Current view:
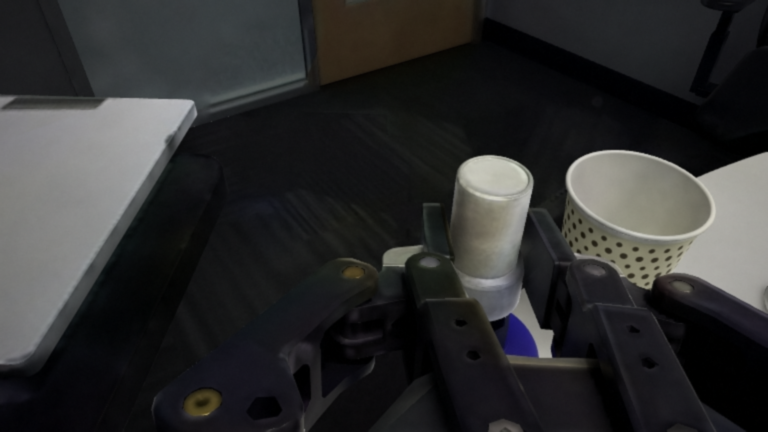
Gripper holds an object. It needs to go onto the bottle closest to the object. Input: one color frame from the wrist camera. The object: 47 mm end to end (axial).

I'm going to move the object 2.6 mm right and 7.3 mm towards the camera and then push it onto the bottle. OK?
Not yet. That move goes the wrong way. Shift the object 2.6 mm right and 7.3 mm away from the camera. Then slide it straight on.
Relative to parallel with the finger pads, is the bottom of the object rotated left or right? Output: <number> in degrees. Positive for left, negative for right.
-1
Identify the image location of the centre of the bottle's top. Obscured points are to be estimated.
[479, 312]
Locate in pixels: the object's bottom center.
[475, 288]
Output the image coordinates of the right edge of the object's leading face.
[519, 297]
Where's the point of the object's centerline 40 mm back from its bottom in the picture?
[492, 194]
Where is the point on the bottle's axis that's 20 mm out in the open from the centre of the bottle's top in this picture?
[485, 275]
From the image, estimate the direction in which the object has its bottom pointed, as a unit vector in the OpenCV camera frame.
[-0.01, 0.77, 0.64]
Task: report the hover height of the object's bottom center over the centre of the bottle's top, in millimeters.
20.0 mm
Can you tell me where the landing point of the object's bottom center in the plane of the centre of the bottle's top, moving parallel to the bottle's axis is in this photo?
[470, 326]
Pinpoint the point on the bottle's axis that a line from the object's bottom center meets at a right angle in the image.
[485, 275]
